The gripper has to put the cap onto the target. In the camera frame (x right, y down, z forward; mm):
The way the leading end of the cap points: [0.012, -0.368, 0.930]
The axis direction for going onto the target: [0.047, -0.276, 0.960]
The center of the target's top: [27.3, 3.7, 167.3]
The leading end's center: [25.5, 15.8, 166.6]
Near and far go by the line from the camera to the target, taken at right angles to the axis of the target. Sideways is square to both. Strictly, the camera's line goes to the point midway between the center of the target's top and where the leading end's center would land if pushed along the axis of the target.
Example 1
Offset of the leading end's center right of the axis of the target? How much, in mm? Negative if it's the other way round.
-5.2
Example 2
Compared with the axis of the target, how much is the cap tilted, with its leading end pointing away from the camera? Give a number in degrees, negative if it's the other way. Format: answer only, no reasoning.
-6
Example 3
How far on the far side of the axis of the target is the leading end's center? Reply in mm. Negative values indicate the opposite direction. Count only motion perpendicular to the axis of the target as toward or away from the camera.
10.3
